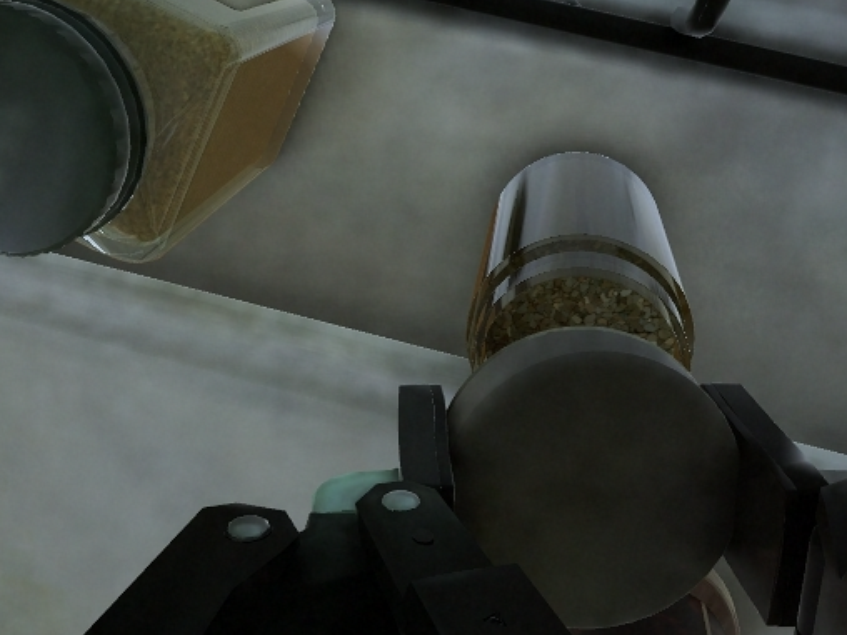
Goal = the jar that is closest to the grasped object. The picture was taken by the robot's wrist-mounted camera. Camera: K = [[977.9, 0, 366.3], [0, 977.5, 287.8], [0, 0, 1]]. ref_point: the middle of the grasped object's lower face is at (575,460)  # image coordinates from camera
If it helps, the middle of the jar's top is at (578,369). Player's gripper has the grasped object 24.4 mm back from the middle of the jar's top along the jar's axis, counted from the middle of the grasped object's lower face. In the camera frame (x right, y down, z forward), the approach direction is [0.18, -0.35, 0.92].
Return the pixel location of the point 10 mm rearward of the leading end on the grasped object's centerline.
(588,486)
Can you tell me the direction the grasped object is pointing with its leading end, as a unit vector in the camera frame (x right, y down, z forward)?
[0.01, -0.23, 0.97]
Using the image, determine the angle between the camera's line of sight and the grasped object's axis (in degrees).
25.9
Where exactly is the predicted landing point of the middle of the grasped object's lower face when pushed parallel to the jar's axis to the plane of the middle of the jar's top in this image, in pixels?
(573,392)
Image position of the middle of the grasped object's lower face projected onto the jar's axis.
(580,433)
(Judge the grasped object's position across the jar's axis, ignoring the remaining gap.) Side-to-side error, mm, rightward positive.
-1.0 mm
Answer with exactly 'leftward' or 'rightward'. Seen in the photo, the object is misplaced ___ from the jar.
leftward
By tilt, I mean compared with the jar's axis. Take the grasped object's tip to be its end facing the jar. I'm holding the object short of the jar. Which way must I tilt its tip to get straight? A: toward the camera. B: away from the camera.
A
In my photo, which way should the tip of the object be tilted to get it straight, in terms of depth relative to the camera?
Toward the camera
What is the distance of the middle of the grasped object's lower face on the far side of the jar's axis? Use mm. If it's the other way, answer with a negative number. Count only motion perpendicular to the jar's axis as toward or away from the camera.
4.8
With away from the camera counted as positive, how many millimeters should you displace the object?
-4.8 mm
